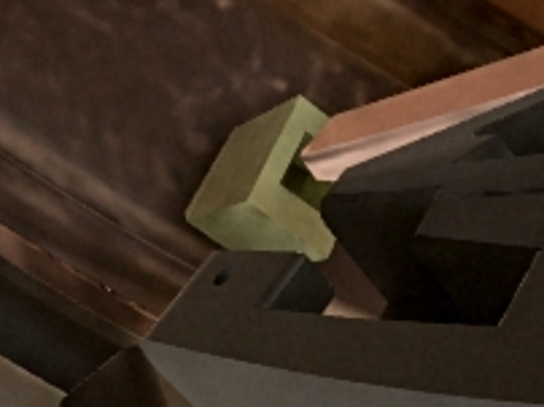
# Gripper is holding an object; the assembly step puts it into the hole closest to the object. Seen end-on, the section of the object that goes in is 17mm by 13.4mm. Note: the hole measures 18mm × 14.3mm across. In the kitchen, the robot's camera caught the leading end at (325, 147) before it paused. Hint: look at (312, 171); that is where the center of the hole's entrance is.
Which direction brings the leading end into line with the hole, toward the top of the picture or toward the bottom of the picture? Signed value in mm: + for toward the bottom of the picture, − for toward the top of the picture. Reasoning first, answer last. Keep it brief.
Leading end at (325, 147), hole at (312, 171)
Gap along the axis ≈ 5.5 mm
Pushed straight in, it lands at (315, 151)
Its miss has a component of 18.4 px toward the top of the picture
Scale that way ≈ 3.7 px/mm
Offset = 18.4 / 3.7 = 5.0 mm
Answer: 5.0
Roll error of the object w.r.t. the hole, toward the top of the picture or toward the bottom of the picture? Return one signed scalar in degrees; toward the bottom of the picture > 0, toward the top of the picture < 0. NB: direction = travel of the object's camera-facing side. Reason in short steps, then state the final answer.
Across its leading end, its midline runs from (316, 134) to (334, 159)
Matched to the hole, that would run from (314, 137) to (336, 156)
So it's rolled about 14° toward the top of the picture
Answer: -14
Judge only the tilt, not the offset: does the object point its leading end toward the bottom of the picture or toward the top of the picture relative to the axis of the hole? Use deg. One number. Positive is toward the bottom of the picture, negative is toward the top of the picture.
-10
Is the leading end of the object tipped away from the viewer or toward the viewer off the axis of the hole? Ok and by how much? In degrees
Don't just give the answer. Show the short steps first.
If it were straight, the object would be seen about 33° from end-on
It's seen about 38° from end-on
Its rear end leans 38 - 33 = 5° away from the viewer, so its leading end points toward the viewer
Answer: 5 degrees toward
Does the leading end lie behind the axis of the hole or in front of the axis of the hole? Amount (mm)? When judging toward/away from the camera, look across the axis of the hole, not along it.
3.3 mm behind
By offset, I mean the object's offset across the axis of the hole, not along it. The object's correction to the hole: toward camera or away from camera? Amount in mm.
Toward camera, 3.3 mm.
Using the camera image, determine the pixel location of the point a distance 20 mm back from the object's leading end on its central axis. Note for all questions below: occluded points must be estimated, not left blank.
(373, 141)
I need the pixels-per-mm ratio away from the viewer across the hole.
3.1
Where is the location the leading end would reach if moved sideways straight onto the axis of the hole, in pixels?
(322, 168)
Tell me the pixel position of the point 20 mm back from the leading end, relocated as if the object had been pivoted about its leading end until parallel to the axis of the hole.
(365, 131)
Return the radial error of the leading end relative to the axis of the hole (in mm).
6.0
